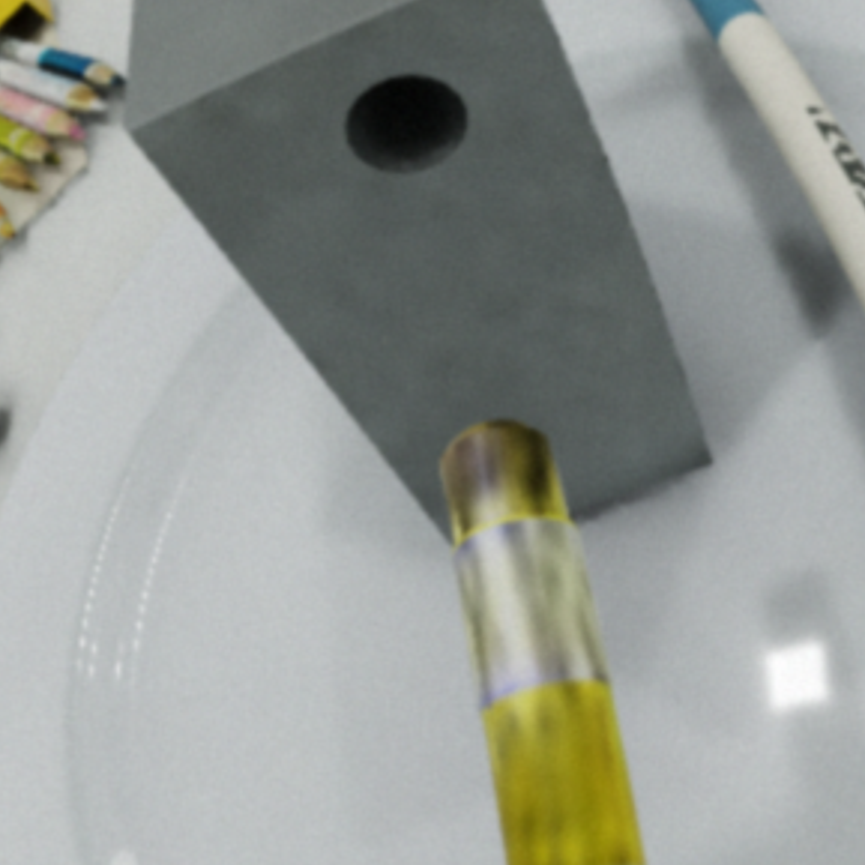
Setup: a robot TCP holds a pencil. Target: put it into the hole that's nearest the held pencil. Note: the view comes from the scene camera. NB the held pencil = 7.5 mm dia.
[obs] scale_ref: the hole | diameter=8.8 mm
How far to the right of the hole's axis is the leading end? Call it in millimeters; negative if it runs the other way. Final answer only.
+0.9
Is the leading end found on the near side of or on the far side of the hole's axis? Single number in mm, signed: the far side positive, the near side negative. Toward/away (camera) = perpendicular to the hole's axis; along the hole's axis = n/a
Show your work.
Leading end at (492, 442), hole at (406, 125)
Gap along the axis ≈ 25.4 mm
Pushed straight in, it lands at (432, 177)
Its miss has a component of 56.3 px to the far side
Scale that way ≈ 10.51 px/mm
Offset = 56.3 / 10.51 = 5.4 mm
Answer: +5.4
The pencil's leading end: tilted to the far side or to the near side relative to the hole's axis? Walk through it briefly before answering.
If it were straight, the pencil would be seen about 54° from end-on
It's seen about 60° from end-on
Its rear end leans 60 - 54 = 6° to the far side, so its leading end points to the near side
Answer: Near side
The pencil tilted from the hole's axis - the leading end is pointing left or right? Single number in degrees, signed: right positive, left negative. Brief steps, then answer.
Leading end at (492, 442)
20 mm back along its center line: (557, 761)
If it were straight, that would be at (552, 749)
The difference has a component of 3.6 px right
At about 18.91 px/mm, that's 3.6 / 18.91 = 0.2 mm
Its rear end leans asin(0.2 / 20) = 1° that way, so its leading end points left
Answer: -1
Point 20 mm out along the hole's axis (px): (451, 323)
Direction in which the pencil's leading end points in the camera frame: [-0.10, -0.88, 0.47]
